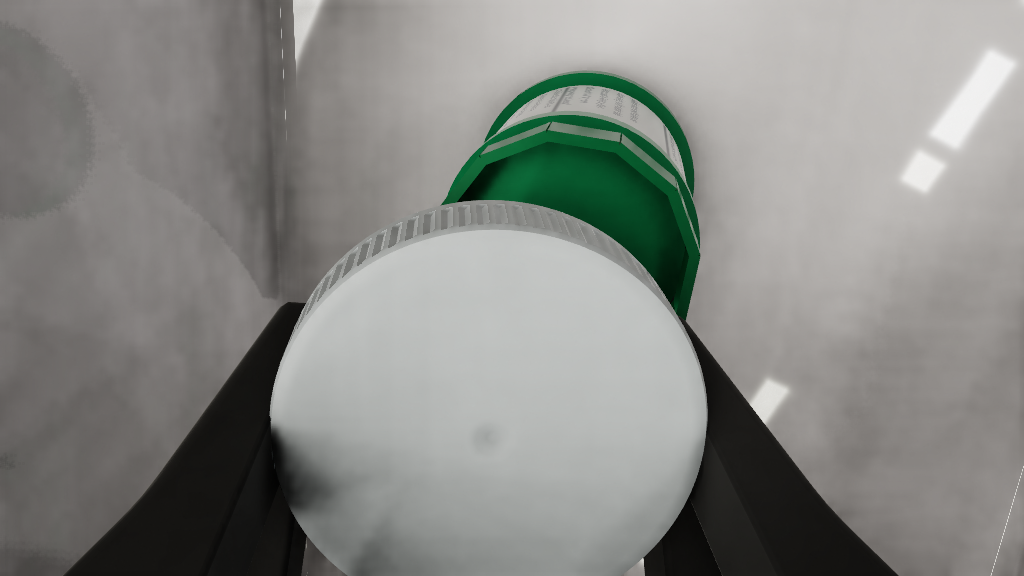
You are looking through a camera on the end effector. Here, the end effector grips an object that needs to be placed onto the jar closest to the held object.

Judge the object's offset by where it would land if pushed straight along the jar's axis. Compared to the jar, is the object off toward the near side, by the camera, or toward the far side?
Toward the far side, 6 mm.
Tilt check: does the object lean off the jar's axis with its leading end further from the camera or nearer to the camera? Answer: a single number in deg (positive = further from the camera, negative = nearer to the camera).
4.9
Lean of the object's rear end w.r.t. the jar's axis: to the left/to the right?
Right
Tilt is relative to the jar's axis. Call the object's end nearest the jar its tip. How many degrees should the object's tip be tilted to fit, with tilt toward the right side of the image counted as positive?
10.8°
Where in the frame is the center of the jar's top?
[561, 265]
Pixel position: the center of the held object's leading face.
[488, 396]
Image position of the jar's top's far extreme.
[524, 380]
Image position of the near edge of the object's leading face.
[543, 206]
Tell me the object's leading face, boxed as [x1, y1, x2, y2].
[284, 200, 686, 565]
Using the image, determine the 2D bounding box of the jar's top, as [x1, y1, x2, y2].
[431, 133, 698, 384]
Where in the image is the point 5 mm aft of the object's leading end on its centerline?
[490, 419]
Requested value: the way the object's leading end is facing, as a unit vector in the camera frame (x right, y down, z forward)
[-0.06, -0.32, 0.94]
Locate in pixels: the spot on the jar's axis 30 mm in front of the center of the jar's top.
[534, 364]
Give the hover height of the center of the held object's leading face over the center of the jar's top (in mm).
28
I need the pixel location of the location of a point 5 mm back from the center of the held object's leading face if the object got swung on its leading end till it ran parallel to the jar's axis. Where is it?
[479, 420]
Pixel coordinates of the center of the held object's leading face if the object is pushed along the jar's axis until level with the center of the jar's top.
[524, 297]
